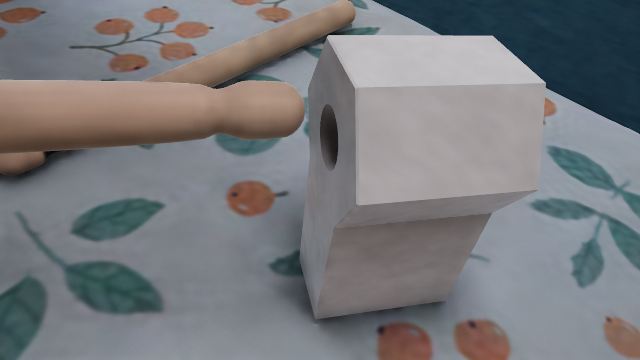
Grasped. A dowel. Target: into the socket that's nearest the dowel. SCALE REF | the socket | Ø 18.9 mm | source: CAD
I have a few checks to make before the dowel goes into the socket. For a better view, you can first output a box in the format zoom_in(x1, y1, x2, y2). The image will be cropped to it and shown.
zoom_in(80, 0, 380, 300)
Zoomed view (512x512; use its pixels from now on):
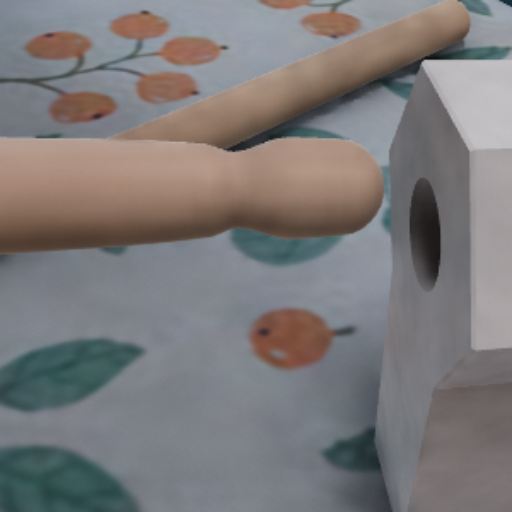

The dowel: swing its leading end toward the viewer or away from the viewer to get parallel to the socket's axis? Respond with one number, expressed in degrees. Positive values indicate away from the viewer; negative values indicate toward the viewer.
-1.6

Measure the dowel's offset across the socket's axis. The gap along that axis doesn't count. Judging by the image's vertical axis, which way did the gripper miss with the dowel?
Up

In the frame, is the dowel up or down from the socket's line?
It's up from the line in the frame.

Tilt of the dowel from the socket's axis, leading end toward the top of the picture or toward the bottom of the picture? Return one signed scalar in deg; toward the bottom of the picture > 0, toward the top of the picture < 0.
0.4

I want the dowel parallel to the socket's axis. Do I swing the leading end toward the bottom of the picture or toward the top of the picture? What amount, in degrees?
0.4° up

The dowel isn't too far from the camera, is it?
No, it isn't.
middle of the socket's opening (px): (424, 235)
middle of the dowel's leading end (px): (384, 186)
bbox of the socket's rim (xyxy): [409, 177, 440, 292]
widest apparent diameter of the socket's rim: 115 px
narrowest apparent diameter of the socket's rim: 31 px
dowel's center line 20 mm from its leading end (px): (254, 189)
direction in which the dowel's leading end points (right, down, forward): [0.96, -0.06, 0.27]
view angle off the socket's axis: 74.5°
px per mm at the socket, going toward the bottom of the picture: 6.1
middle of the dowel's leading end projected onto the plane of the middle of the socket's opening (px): (431, 184)
